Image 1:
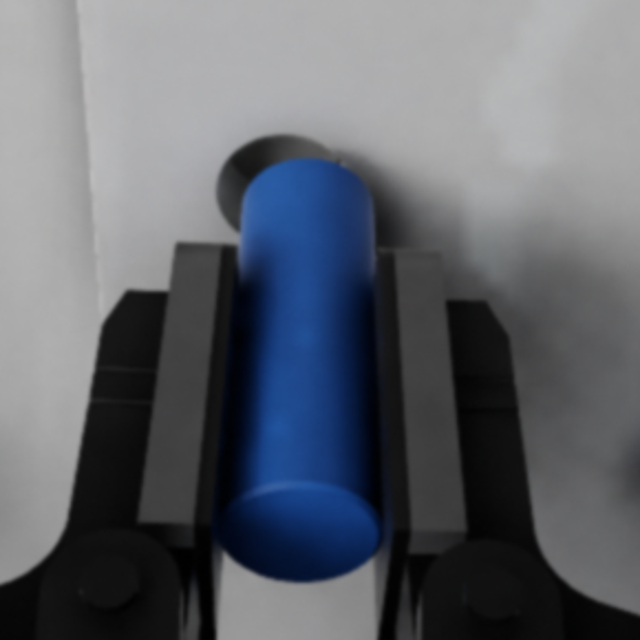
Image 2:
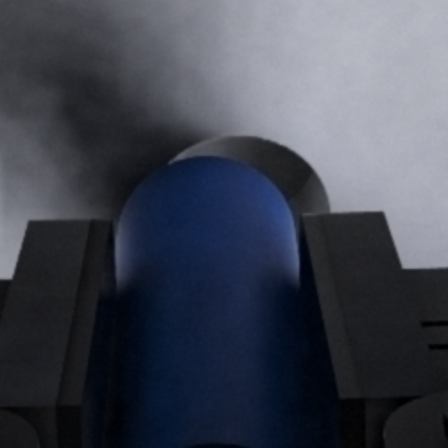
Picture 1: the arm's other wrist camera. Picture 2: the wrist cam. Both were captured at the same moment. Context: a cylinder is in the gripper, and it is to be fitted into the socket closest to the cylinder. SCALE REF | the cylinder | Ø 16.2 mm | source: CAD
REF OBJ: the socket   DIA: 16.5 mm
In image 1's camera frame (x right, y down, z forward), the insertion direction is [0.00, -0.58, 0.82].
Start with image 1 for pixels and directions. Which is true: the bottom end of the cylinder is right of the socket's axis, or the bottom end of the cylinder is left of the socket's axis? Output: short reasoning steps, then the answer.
Leading end at [307, 207], socket at [284, 193]
Gap along the axis ≈ 3.0 mm
Pushed straight in, it lands at [308, 193]
Its miss has a component of 23.6 px right
Scale that way ≈ 7.98 px/mm
Offset = 23.6 / 7.98 = 3.0 mm
Answer: right
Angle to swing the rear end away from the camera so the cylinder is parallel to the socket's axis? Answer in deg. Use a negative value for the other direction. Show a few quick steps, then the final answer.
If it were straight, the cylinder would be seen about 34° from end-on
It's seen about 40° from end-on
Its rear end leans 40 - 34 = 6° away from the camera, so its leading end points towards the camera
Answer: -6
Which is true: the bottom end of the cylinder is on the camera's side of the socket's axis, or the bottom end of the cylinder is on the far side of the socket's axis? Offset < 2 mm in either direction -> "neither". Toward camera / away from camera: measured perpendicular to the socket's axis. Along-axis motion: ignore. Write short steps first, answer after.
Image 1: leading end at [307, 207], socket at [284, 193]
Image 2: leading end at [206, 236], socket at [237, 217]
Let g be the gap along the axis, d the offset away from image 1's camera, and s the offset to the right in image 1
s ≈ 3.0 mm
In image 1 it looks 1.6 mm out along the axis: 0.55 g + 0.84 d - 0.01 s = 1.6
In image 2 it looks 1.6 mm out along the axis: 0.52 g - 0.85 d = 1.6
Solving: g = 3.0 mm, d = 0.0 mm
Answer: neither
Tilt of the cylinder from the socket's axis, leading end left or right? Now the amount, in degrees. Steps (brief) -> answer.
Leading end at [307, 207]
30 mm back along its center line: [303, 389]
If it were straight, that would be at [307, 365]
The difference has a component of 3.2 px left
At about 9.42 px/mm, that's 3.2 / 9.42 = 0.3 mm
Its rear end leans asin(0.3 / 30) = 1° that way, so its leading end points right
Answer: right, 1°
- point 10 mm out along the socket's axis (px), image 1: [283, 239]
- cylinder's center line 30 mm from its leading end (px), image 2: [211, 406]
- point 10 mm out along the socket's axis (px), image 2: [240, 277]
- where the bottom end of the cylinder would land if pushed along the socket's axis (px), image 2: [206, 218]
